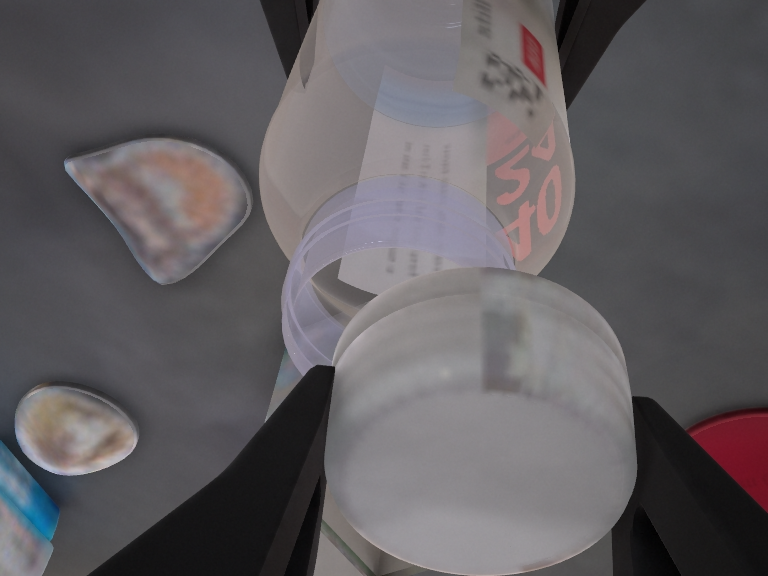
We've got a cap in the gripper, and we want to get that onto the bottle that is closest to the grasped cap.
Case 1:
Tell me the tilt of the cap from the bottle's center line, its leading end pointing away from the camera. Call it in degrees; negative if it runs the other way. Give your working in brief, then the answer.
Leading end at (476, 379)
20 mm back along its center line: (478, 486)
If it were straight, that would be at (474, 487)
The difference has a component of 0.5 px toward the camera
At about 5.25 px/mm, that's 0.5 / 5.25 = 0.1 mm
Its rear end leans asin(0.1 / 20) = 0° that way
Answer: 0
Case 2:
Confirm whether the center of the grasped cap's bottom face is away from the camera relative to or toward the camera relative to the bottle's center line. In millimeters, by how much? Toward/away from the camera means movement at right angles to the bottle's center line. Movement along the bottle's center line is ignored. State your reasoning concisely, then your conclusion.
Leading end at (476, 379), bottle at (397, 338)
Gap along the axis ≈ 5.3 mm
Pushed straight on, it lands at (477, 354)
Its miss has a component of 10.4 px away from the camera
Scale that way ≈ 5.1 px/mm
Offset = 10.4 / 5.1 = 2.0 mm
Answer: away, 2.0 mm
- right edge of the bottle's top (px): (516, 347)
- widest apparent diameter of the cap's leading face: 292 px
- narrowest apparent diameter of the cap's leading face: 215 px
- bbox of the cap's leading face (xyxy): [332, 261, 625, 477]
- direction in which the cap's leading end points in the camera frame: [0.07, -0.60, 0.79]
